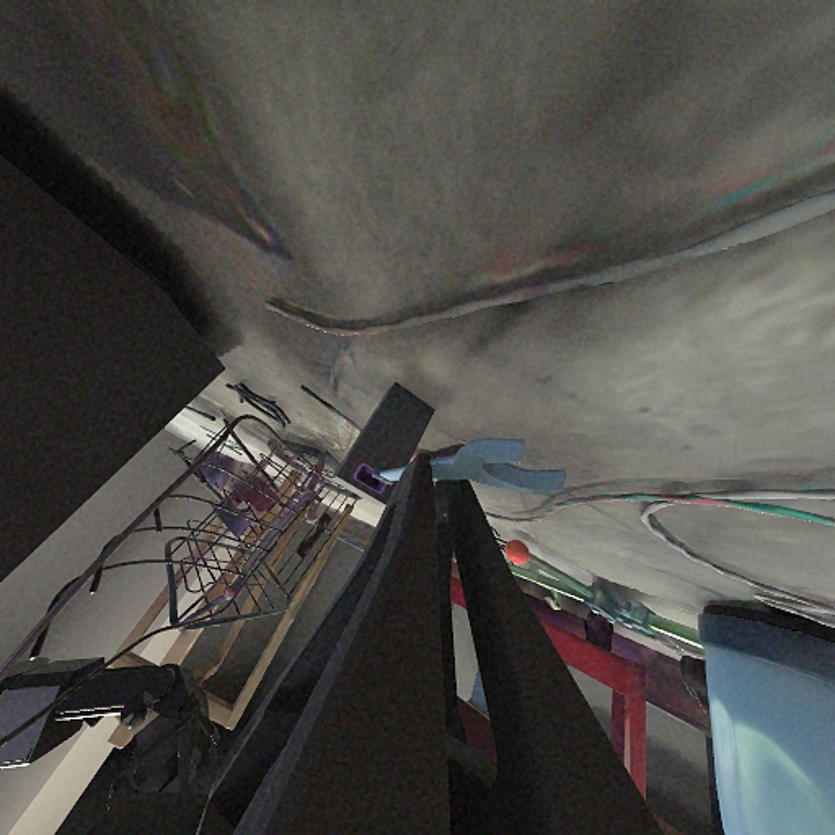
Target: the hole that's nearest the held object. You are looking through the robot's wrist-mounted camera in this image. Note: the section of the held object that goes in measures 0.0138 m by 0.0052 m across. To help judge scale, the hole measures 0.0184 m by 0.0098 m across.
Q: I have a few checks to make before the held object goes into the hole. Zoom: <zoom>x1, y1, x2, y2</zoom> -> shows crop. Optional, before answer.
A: <zoom>330, 410, 500, 580</zoom>
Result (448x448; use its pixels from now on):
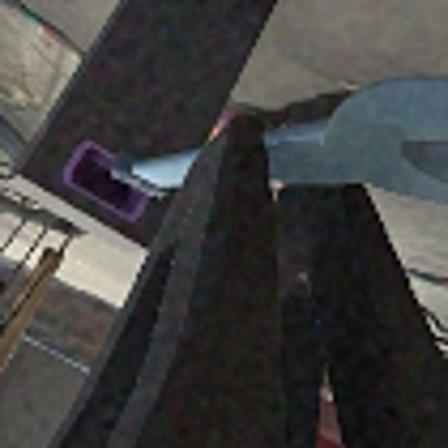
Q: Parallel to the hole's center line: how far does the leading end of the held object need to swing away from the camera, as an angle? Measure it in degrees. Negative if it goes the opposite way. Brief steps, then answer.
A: If it were straight, the held object would be seen about 19° from end-on
It's seen about 12° from end-on
Its tail end leans 19 - 12 = 7° closer to the camera, so its leading end points farther from the camera
Final answer: -7
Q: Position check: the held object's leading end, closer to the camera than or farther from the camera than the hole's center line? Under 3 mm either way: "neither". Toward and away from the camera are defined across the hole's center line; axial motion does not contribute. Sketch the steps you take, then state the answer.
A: Leading end at (136, 175), hole at (109, 180)
Gap along the axis ≈ 14.8 mm
Pushed straight in, it lands at (117, 180)
Its miss has a component of 7.5 px farther from the camera
Scale that way ≈ 3.96 px/mm
Offset = 7.5 / 3.96 = 1.9 mm
Final answer: neither
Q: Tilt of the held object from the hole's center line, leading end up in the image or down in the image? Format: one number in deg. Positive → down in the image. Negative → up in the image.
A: -2
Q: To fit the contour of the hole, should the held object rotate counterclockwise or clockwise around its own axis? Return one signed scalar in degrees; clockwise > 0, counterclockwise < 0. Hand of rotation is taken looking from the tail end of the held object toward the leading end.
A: 4
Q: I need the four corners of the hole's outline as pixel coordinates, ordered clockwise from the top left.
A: (88, 144), (149, 181), (131, 217), (67, 179)
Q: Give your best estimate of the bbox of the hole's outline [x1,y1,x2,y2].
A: [67, 144, 149, 217]
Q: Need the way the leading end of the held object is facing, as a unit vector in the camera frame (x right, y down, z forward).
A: [-0.34, 0.23, 0.91]
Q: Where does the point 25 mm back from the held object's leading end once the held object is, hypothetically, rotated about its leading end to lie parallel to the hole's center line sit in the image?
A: (175, 163)
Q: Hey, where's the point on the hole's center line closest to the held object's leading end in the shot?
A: (127, 175)
